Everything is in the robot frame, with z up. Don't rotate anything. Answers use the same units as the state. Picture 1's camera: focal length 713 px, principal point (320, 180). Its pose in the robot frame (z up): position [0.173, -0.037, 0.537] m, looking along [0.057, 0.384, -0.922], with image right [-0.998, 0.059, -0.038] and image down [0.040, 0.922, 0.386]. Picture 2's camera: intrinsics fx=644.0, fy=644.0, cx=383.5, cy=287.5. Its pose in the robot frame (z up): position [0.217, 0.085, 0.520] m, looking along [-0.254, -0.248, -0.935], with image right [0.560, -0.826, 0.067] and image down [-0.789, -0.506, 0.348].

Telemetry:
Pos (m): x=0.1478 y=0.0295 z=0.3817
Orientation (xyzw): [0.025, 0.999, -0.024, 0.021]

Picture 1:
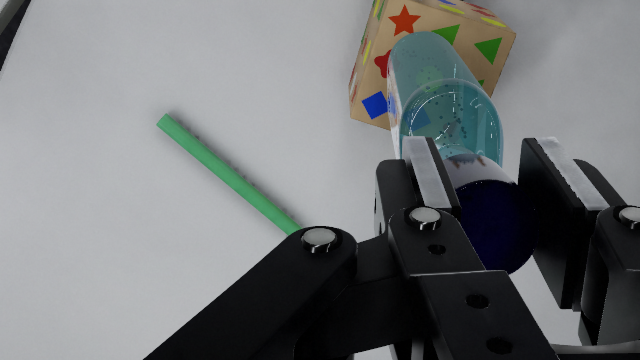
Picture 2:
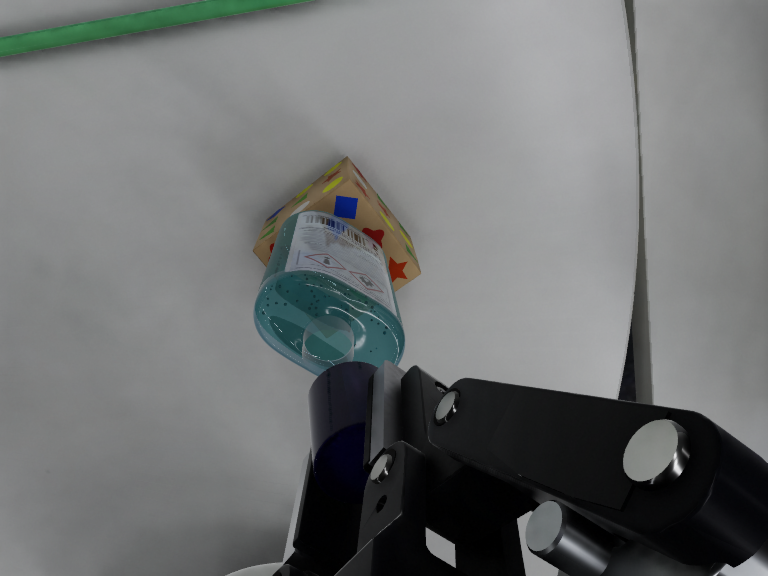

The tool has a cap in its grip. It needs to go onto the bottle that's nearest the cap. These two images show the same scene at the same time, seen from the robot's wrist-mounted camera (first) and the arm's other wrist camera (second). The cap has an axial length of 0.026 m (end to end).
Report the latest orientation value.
[0.025, 0.999, -0.024, 0.021]

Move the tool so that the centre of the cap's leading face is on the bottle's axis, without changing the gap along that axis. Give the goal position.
x=0.1456 y=0.0358 z=0.3817
